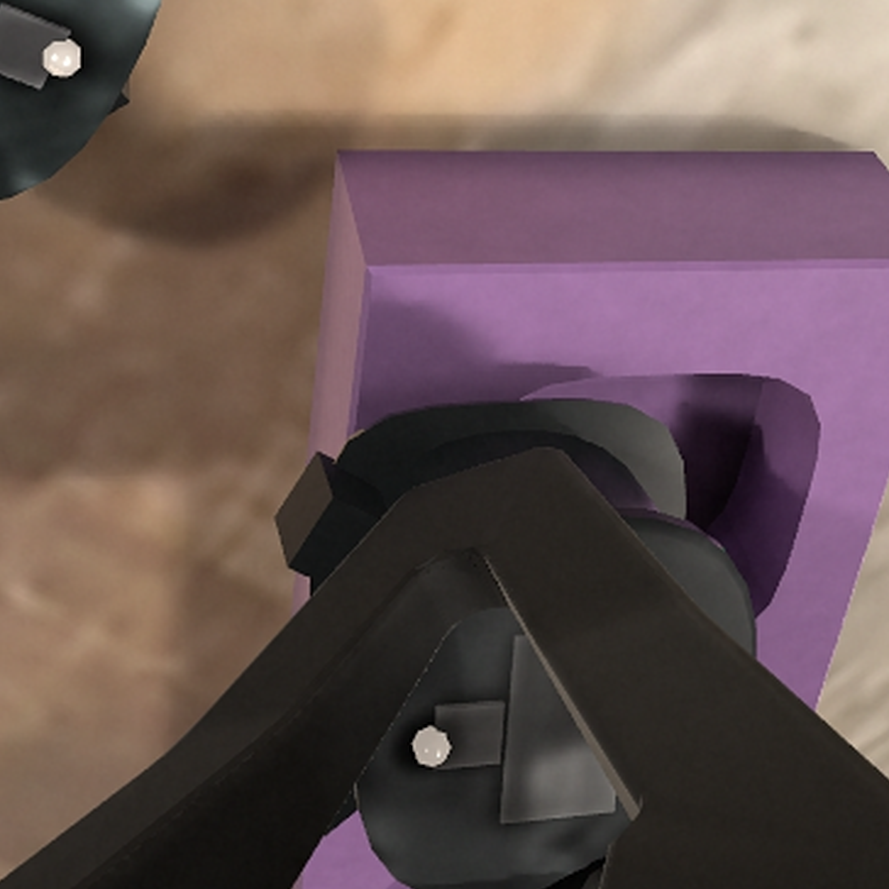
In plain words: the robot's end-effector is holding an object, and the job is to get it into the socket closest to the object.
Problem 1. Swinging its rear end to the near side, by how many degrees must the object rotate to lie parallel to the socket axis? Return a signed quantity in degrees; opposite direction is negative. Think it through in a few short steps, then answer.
If it were straight, the object would be seen about 48° from end-on
It's seen about 34° from end-on
Its rear end leans 48 - 34 = 14° to the near side, so its leading end points to the far side
Answer: -14

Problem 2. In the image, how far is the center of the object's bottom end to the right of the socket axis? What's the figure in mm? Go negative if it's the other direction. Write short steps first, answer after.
Leading end at (476, 582), socket at (616, 526)
Gap along the axis ≈ 7.9 mm
Pushed straight in, it lands at (459, 520)
Its miss has a component of 146.5 px left
Scale that way ≈ 10.44 px/mm
Offset = 146.5 / 10.44 = 14.0 mm
Answer: -14.0

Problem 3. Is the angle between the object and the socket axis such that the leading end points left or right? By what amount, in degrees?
Left, 7°

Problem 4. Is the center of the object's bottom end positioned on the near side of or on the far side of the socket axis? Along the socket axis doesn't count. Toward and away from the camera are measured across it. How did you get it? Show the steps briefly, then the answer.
Leading end at (476, 582), socket at (616, 526)
Gap along the axis ≈ 7.9 mm
Pushed straight in, it lands at (459, 520)
Its miss has a component of 56.8 px to the near side
Scale that way ≈ 7.48 px/mm
Offset = 56.8 / 7.48 = 7.6 mm
Answer: Near side

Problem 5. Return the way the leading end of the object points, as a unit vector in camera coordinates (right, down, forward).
[-0.23, -0.23, 0.95]

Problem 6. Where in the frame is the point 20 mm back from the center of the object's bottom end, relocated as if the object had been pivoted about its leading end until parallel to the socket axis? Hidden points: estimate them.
(527, 769)

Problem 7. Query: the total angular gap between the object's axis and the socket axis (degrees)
15°
